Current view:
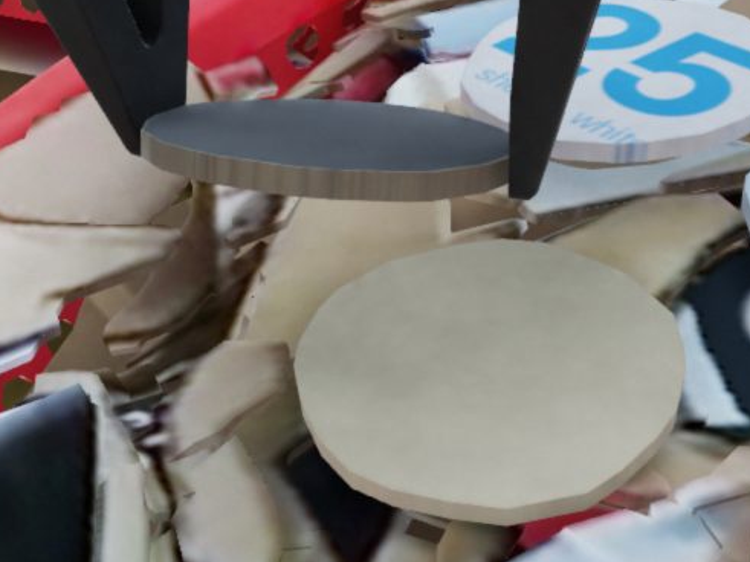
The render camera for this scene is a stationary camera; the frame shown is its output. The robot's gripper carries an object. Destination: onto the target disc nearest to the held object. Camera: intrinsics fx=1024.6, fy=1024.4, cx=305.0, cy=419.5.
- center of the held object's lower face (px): [332, 154]
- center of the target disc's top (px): [485, 356]
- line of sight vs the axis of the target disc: 48°
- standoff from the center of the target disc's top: 29.6 mm
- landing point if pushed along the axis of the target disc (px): [351, 313]
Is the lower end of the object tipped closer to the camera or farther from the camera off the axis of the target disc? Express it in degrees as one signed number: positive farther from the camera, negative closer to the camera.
-19
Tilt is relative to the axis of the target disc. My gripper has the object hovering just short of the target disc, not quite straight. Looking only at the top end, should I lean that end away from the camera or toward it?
Toward the camera.
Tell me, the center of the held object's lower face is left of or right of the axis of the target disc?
left
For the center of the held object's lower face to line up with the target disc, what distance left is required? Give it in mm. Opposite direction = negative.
-20.8
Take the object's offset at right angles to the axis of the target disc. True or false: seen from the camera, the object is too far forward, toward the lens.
False
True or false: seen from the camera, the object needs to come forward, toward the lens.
True
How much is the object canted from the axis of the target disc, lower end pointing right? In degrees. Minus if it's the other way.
-9
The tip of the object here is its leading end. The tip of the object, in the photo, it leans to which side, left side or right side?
left
